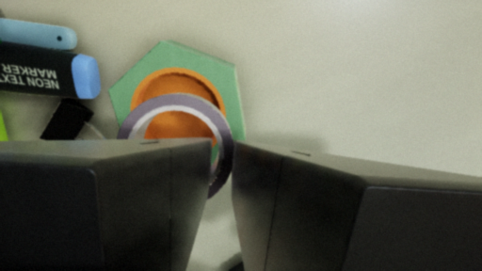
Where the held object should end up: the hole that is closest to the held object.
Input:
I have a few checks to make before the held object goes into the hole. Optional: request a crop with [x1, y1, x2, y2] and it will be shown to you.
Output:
[110, 0, 320, 210]
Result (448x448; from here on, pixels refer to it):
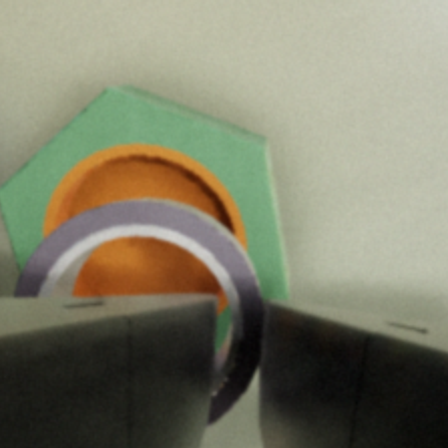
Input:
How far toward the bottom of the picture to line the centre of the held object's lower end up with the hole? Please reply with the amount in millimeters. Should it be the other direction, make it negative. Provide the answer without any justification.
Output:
0.2
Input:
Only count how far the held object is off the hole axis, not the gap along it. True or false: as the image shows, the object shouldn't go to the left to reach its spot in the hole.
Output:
False
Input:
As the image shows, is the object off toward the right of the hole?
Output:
Yes
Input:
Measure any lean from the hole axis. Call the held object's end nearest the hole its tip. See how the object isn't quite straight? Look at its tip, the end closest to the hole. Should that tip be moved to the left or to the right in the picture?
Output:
Right
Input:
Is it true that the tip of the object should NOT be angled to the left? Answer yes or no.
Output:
yes
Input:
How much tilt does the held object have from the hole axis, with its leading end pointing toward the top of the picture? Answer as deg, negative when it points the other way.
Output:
-10
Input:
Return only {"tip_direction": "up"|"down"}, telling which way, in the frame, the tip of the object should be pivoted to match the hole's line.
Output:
{"tip_direction": "up"}
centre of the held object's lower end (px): x=152, y=307
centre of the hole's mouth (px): x=145, y=247
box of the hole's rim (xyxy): [54, 154, 236, 331]
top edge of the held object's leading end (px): x=147, y=197
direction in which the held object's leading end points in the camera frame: [-0.07, -0.17, 0.98]
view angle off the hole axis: 20°
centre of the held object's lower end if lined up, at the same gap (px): x=97, y=308
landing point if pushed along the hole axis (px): x=187, y=246
